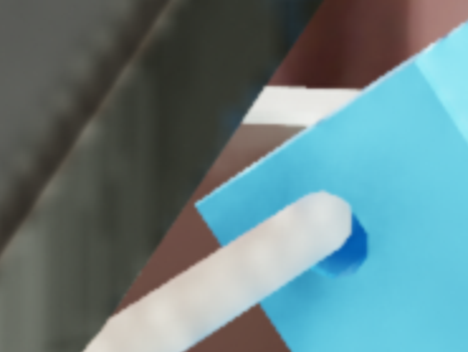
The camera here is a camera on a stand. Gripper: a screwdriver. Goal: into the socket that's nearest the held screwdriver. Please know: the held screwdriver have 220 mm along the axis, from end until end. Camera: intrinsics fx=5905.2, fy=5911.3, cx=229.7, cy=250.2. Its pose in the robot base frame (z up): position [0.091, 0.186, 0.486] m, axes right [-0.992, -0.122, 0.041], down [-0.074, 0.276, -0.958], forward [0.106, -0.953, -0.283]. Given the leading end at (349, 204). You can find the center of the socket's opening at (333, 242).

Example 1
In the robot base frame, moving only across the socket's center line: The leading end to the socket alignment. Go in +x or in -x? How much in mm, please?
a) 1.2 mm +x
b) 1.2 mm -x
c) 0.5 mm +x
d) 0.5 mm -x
a
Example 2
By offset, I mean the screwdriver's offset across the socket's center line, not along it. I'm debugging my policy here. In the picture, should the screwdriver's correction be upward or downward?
Downward
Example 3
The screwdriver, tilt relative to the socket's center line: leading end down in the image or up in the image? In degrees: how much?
1° down
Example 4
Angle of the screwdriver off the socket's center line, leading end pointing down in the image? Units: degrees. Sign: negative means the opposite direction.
+1
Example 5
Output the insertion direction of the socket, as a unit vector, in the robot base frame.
[-0.24, -0.97, 0.00]
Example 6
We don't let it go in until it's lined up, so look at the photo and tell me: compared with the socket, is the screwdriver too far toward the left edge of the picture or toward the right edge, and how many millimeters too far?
Toward the right edge, 1.4 mm
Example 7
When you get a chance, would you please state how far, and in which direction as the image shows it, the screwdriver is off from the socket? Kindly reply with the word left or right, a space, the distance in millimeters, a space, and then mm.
right 1.4 mm
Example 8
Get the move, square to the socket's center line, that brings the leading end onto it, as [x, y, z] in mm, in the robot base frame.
[1.2, -0.3, -3.3]
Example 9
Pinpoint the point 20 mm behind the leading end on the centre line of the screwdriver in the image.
(257, 263)
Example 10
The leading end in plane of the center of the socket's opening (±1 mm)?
Yes
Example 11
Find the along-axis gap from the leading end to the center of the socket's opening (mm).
0.1
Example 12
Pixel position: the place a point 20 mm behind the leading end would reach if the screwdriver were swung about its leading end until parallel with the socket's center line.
(259, 269)
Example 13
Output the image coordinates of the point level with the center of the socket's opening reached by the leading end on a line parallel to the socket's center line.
(350, 203)
